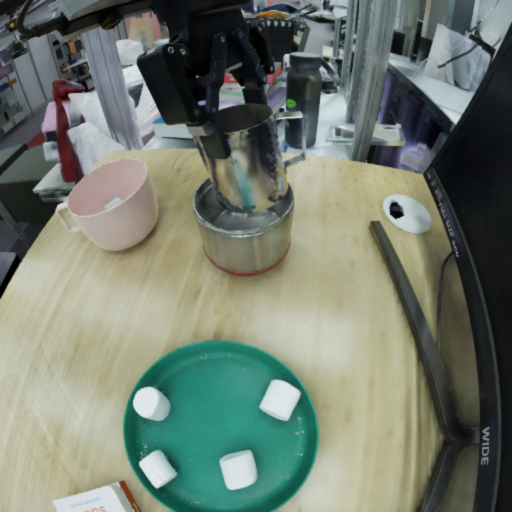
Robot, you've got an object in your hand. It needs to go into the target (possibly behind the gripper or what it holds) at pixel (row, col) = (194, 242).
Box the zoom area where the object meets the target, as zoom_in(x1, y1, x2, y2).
zoom_in(130, 40, 360, 270)
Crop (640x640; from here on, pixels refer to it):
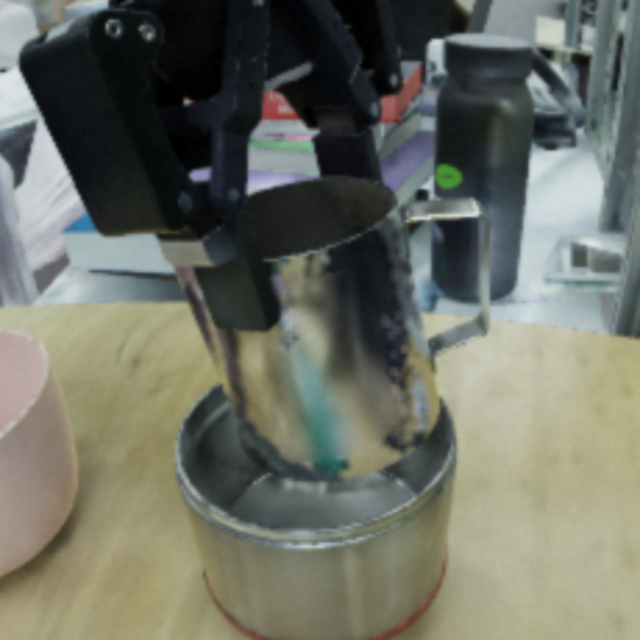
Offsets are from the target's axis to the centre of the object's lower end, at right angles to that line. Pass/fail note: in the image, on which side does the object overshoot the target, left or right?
Right
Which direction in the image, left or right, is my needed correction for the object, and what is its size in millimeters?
Left, 9.9 mm
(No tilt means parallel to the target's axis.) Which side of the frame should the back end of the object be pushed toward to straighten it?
Right
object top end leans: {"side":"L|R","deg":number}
{"side":"L","deg":8}
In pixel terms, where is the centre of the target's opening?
(314, 429)
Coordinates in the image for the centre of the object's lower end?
(338, 414)
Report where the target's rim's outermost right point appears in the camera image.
(449, 421)
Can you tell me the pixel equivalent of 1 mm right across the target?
2.5
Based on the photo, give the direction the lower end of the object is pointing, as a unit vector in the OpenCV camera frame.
[0.17, 0.61, 0.78]
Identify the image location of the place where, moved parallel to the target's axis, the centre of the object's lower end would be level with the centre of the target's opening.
(338, 429)
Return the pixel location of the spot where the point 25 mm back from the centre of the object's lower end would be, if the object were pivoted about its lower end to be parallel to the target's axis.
(335, 361)
